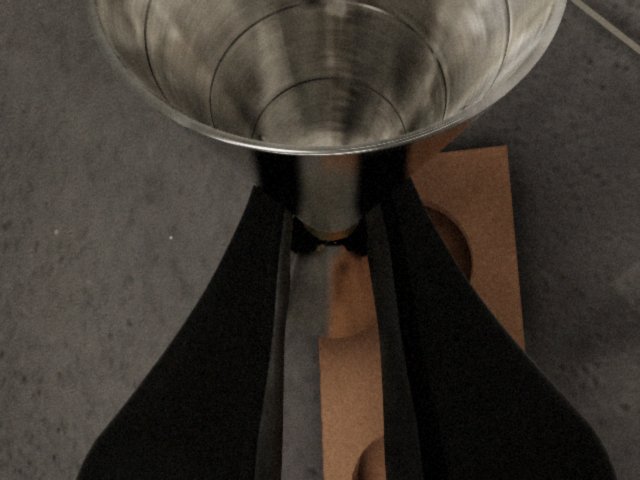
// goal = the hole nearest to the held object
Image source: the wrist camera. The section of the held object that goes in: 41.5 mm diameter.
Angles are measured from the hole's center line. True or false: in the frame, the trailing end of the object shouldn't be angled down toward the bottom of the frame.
False

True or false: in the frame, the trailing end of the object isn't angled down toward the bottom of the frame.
True

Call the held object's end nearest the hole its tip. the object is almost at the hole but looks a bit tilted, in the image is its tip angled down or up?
its tip is angled down.

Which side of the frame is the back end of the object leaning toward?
Right

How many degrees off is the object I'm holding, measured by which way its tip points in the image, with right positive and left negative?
-13°

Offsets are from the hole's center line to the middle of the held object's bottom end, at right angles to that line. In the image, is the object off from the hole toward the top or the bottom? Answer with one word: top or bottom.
bottom

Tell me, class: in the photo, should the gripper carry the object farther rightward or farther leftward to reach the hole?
It should carry it farther rightward.

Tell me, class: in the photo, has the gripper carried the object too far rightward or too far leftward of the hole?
It has carried it too far leftward.

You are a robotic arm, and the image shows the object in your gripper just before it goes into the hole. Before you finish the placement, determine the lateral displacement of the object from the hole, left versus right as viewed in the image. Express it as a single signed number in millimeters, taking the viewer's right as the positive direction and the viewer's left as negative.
-21.6 mm
